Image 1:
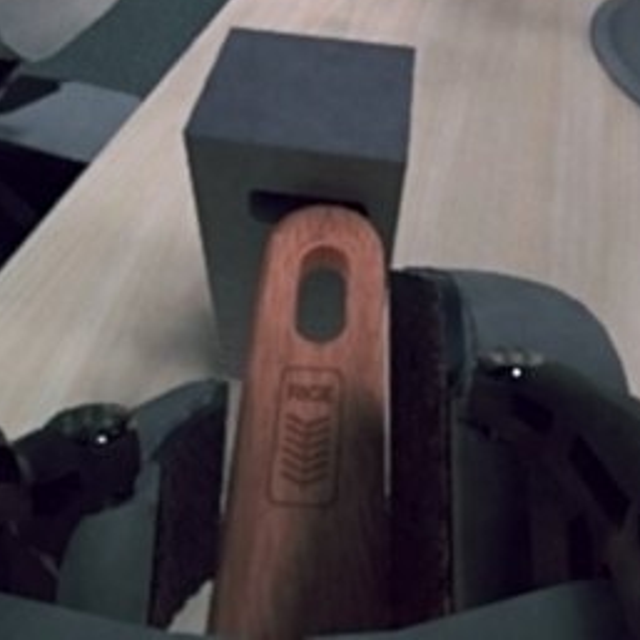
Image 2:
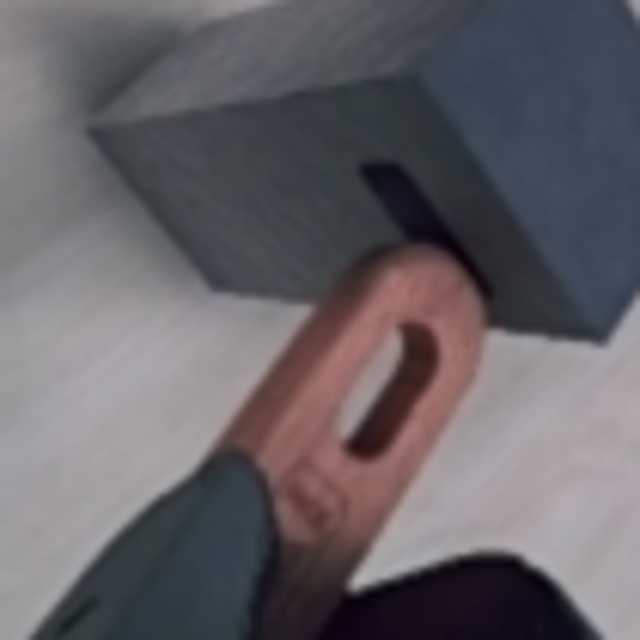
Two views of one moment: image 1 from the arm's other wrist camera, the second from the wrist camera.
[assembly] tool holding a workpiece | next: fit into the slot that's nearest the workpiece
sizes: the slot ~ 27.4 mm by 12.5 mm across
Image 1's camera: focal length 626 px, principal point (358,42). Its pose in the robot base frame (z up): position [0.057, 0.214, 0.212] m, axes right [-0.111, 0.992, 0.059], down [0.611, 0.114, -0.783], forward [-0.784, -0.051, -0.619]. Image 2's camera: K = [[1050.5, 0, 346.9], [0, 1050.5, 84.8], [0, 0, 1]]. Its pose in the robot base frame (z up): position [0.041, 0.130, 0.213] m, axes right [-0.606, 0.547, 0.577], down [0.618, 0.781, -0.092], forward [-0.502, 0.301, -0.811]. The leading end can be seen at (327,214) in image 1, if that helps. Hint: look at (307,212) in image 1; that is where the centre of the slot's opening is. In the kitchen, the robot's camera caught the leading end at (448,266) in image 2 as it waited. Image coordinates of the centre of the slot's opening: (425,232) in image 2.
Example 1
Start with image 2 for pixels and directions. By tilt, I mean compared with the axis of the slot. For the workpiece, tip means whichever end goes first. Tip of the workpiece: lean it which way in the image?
Right
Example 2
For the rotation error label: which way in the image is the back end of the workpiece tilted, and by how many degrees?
Right, 4°
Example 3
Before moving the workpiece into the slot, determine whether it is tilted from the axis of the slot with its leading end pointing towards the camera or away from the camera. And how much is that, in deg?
4° towards
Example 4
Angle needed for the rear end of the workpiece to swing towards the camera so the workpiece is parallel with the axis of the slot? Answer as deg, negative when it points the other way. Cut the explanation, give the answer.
4
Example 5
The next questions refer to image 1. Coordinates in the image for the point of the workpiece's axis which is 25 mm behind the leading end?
(319,325)
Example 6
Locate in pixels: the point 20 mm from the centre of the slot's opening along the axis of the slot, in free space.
(290,294)
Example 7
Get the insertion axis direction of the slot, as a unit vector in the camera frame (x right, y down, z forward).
[0.11, -0.61, 0.78]
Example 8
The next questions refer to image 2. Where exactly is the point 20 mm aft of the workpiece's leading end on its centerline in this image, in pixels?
(371,377)
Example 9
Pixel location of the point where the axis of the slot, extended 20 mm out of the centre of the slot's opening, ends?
(342,332)
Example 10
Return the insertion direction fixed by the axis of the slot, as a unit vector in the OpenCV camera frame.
[0.61, -0.62, 0.50]
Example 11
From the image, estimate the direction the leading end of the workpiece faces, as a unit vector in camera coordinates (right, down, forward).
[0.57, -0.69, 0.46]
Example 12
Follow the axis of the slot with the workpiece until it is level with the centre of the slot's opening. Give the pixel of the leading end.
(455,257)
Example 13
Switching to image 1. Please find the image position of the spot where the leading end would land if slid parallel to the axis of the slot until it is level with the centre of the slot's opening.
(328,207)
